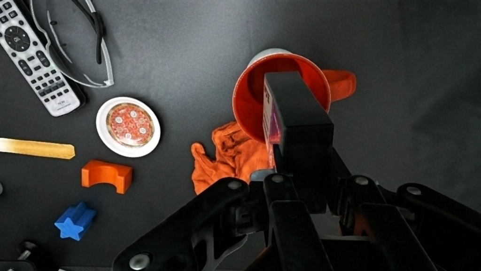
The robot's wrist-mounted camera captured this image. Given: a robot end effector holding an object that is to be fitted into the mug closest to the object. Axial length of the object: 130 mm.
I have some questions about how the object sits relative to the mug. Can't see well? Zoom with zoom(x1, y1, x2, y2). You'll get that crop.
zoom(180, 0, 410, 230)
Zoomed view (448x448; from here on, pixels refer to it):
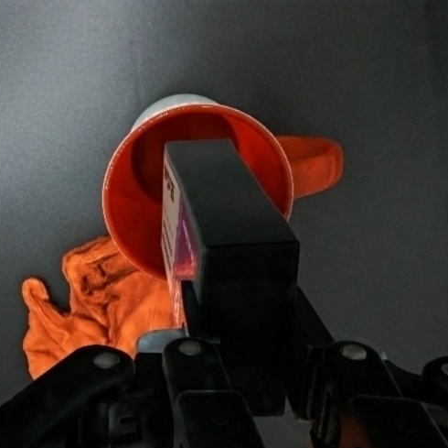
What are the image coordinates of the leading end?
[193, 195]
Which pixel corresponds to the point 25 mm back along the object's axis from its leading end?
[200, 212]
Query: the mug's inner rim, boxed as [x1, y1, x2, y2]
[110, 111, 286, 281]
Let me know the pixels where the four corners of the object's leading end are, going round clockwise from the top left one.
[164, 137], [230, 138], [219, 248], [159, 248]
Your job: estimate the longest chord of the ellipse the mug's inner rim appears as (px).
179
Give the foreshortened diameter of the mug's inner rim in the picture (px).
167
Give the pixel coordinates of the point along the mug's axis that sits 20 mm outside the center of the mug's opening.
[200, 214]
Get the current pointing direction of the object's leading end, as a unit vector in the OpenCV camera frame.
[0.01, -0.40, 0.92]
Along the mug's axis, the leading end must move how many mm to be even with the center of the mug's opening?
0.6 mm
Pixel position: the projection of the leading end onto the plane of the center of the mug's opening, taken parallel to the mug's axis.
[193, 195]
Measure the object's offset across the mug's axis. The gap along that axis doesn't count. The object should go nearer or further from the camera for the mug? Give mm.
Further, 3.7 mm.
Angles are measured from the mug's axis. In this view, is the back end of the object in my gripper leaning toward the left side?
No
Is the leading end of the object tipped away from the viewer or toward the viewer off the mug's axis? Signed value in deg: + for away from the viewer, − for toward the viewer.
-1
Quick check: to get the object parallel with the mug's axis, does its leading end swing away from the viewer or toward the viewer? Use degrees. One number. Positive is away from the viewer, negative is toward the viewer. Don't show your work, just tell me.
+1
